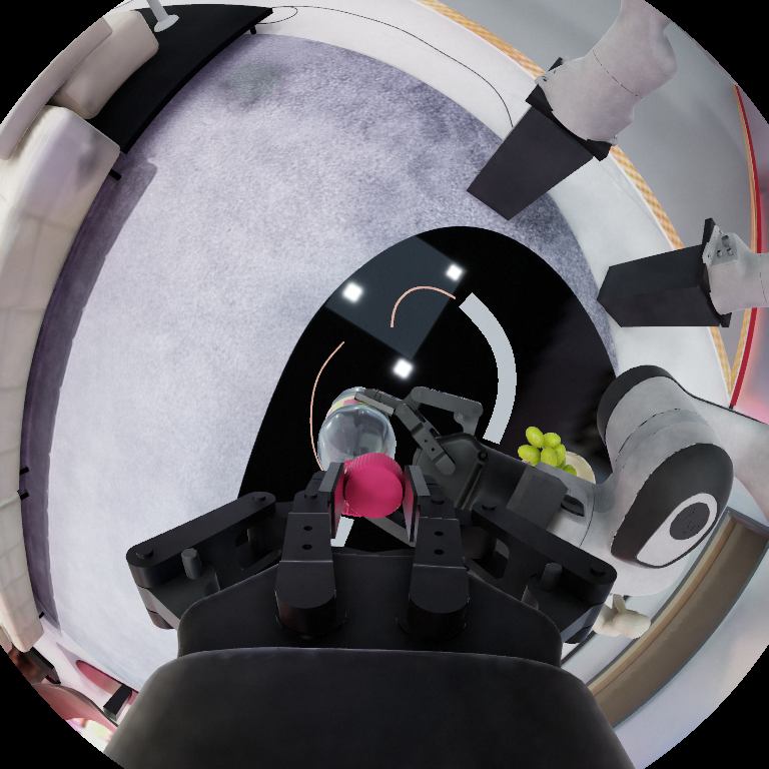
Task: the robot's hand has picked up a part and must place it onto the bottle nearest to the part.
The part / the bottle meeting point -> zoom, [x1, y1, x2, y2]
[290, 360, 450, 520]
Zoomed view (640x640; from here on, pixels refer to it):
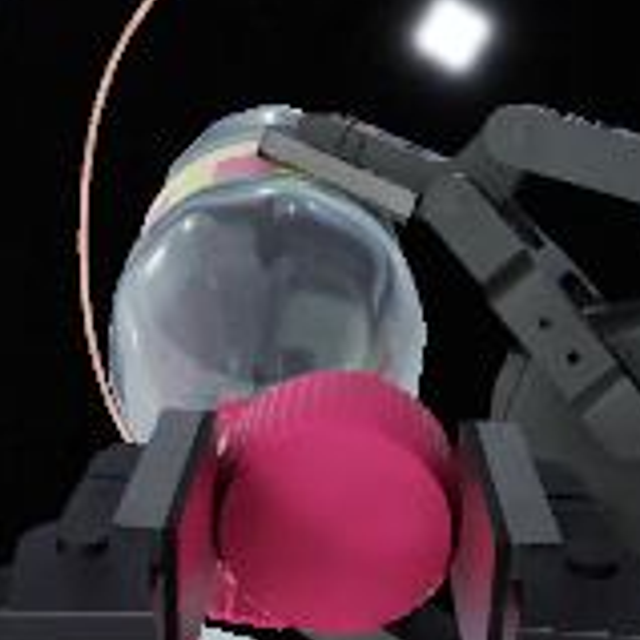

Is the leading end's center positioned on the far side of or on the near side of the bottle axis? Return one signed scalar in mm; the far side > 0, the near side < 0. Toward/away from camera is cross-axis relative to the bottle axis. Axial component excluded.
-11.9

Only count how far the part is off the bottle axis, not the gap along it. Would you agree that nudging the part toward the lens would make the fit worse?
Yes

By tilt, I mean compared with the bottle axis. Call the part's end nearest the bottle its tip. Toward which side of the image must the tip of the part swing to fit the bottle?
Left

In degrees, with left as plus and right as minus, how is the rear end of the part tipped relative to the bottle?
+3.9°
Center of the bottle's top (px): (261, 552)
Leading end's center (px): (337, 481)
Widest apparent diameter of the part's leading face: 237 px
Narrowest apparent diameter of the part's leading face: 213 px
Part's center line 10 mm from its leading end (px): (336, 513)
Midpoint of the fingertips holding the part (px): (336, 510)
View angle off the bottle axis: 27.5°
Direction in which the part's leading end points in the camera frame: [-0.01, -0.11, 0.99]
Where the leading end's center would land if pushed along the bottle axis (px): (335, 469)
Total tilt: 4.1°
